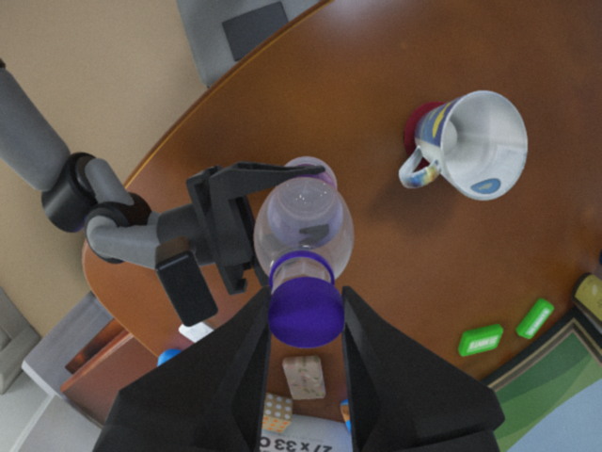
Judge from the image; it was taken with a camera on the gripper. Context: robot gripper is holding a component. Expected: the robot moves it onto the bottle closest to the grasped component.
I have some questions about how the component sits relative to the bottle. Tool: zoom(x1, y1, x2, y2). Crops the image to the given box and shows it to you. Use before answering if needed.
zoom(240, 230, 370, 360)
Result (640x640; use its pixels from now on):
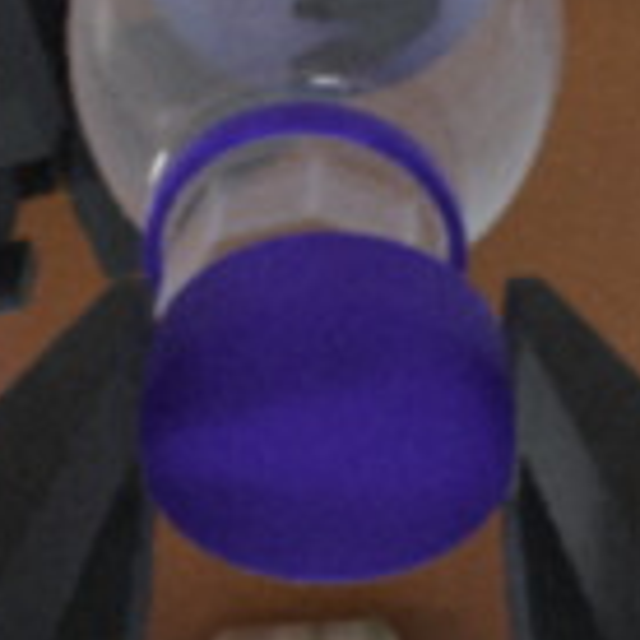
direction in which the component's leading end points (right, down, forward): [0.01, -0.43, 0.90]
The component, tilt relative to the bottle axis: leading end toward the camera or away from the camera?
toward
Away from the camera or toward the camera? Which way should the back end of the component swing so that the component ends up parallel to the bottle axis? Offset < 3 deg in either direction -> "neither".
toward
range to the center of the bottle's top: 11.8 cm
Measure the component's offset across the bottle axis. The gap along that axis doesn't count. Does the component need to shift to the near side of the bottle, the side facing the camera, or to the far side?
near
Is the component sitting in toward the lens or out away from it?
out
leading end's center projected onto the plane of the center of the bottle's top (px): (328, 354)
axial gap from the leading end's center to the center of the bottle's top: 2.6 mm
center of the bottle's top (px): (302, 328)
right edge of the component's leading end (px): (505, 374)
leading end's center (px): (327, 372)
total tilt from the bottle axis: 4 deg
